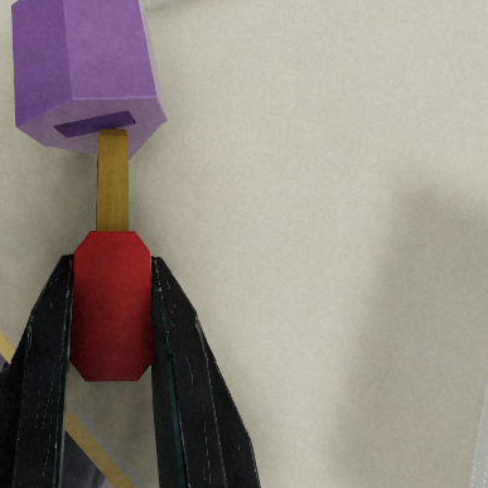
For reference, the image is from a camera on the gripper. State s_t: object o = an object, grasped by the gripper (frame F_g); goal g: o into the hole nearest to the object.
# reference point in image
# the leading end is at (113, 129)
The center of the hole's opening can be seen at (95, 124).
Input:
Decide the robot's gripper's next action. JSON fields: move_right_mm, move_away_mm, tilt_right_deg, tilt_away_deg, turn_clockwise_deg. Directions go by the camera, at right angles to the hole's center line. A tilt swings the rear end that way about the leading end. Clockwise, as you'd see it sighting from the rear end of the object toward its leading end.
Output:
{"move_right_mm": -4.9, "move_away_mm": 0.1, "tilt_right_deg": 8, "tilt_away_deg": 0, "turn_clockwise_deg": -16}
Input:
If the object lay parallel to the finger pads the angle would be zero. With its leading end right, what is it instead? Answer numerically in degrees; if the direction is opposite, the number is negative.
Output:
0
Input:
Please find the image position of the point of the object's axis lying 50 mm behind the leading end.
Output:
(111, 326)
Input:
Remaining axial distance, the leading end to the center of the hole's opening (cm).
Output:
0.2 cm
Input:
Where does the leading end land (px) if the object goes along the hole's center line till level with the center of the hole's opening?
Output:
(112, 122)
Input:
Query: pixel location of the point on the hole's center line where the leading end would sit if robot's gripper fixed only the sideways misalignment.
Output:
(96, 131)
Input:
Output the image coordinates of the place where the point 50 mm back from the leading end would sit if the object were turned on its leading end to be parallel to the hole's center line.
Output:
(140, 324)
